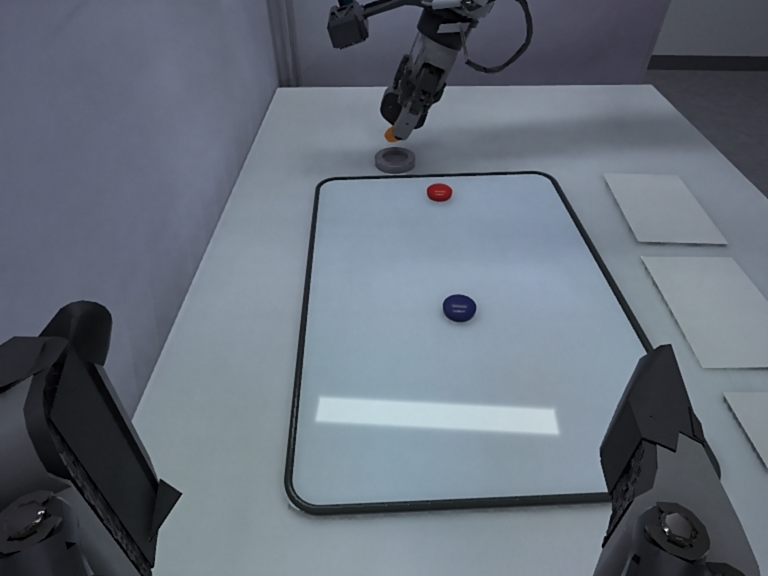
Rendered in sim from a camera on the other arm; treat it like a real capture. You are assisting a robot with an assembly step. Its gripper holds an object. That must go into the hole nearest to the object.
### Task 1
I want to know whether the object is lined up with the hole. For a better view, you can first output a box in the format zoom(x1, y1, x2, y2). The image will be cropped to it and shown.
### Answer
zoom(340, 90, 440, 190)
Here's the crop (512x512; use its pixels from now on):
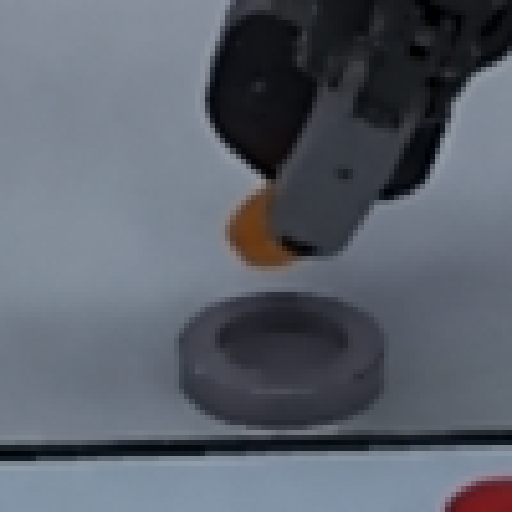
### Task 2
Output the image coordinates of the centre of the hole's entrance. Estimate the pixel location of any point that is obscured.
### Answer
[282, 339]
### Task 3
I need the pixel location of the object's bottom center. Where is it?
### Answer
[292, 234]
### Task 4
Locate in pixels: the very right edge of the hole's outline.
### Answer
[348, 340]
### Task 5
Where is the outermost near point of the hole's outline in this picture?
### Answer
[281, 372]
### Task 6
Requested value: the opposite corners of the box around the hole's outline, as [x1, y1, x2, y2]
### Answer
[216, 308, 348, 372]
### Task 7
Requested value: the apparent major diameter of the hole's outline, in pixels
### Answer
132
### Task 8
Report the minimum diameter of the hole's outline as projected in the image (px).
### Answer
64
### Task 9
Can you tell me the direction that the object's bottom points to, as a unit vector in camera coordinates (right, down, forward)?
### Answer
[0.36, 0.68, 0.64]
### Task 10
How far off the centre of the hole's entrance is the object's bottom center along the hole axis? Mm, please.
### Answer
28.5 mm
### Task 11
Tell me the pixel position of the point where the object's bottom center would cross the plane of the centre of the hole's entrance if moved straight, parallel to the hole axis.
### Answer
[291, 340]
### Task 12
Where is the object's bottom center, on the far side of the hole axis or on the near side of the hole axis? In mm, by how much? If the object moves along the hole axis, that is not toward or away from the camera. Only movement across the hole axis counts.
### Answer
Hard to tell from this view: probably between 3.0 mm to the near side and 9.0 mm to the far side. I'd look again from closer, or from another side.
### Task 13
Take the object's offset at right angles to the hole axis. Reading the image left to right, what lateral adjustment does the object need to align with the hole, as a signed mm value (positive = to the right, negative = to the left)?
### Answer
-2.3 mm
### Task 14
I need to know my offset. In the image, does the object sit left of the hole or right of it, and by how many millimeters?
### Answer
Right of it, 2.3 mm
